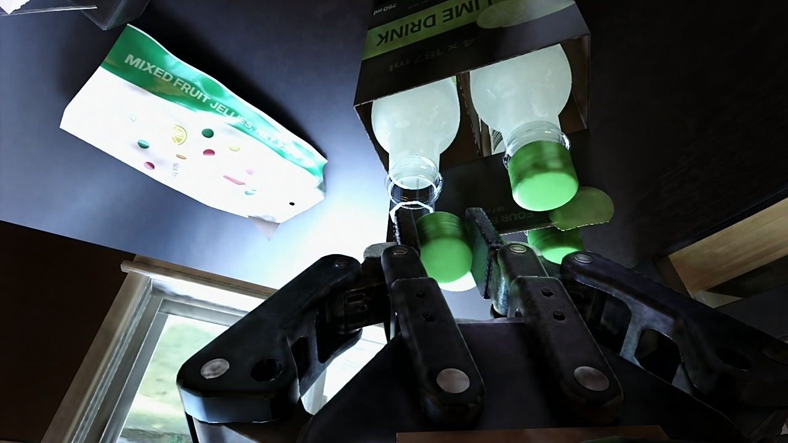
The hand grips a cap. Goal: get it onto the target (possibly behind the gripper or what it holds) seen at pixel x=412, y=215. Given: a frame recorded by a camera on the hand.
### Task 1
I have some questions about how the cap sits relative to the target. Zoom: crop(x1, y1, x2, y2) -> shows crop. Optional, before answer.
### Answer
crop(360, 150, 540, 330)
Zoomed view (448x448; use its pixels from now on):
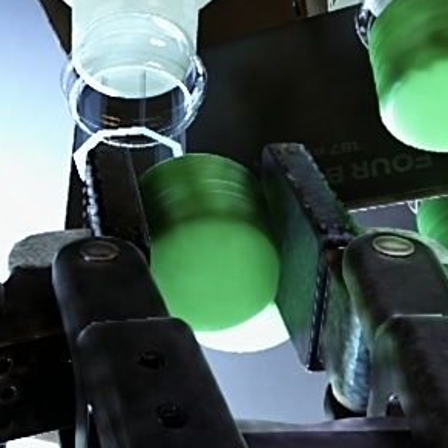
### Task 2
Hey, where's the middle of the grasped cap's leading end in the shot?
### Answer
(192, 214)
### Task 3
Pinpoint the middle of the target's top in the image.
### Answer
(130, 163)
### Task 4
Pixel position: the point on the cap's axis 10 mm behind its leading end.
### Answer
(201, 248)
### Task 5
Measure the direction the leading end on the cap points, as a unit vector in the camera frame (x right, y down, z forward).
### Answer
[-0.05, -0.52, 0.85]
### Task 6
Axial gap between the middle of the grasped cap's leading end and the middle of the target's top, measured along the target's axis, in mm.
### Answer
12.0 mm
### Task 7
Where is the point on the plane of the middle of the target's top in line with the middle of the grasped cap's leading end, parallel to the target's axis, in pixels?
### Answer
(191, 160)
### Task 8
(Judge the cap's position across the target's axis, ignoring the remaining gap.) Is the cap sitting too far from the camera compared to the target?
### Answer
No
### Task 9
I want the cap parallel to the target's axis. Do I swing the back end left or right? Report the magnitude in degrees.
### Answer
6° left
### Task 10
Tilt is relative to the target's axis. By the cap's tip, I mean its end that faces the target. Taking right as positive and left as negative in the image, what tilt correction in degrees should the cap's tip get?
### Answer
6°
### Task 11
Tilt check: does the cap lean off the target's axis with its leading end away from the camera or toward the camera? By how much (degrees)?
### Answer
20° away
